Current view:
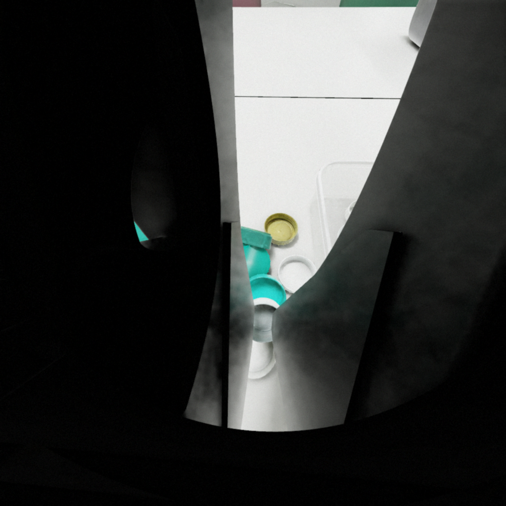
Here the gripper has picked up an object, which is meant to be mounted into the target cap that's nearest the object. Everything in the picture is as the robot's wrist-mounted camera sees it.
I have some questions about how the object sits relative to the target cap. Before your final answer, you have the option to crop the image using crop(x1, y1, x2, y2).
crop(220, 230, 340, 350)
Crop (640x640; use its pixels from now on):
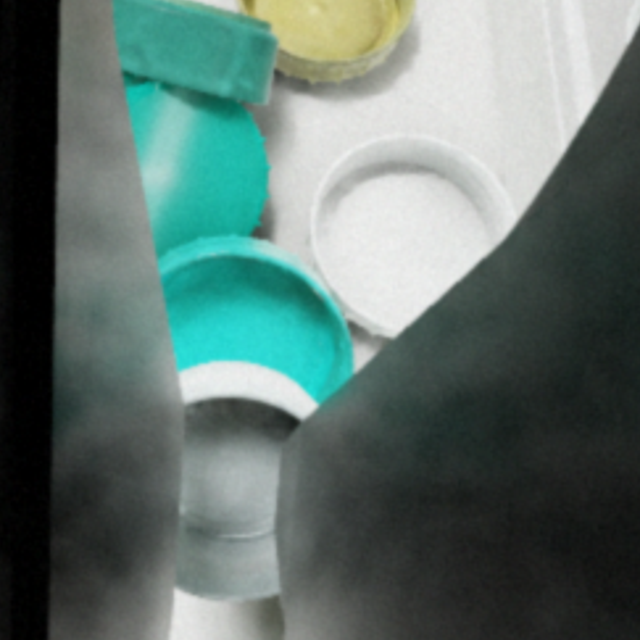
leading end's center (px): (230, 449)
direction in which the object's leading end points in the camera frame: [0.07, -0.21, 0.98]
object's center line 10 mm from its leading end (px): (230, 499)
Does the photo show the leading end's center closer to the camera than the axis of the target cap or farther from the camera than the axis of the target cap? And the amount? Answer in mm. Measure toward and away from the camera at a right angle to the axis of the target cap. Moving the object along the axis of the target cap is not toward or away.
closer, 5 mm
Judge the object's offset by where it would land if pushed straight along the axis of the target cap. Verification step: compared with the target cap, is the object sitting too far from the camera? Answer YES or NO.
NO
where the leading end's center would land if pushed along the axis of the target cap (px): (230, 342)
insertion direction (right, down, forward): [0.06, -0.21, 0.98]
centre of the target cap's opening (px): (229, 370)
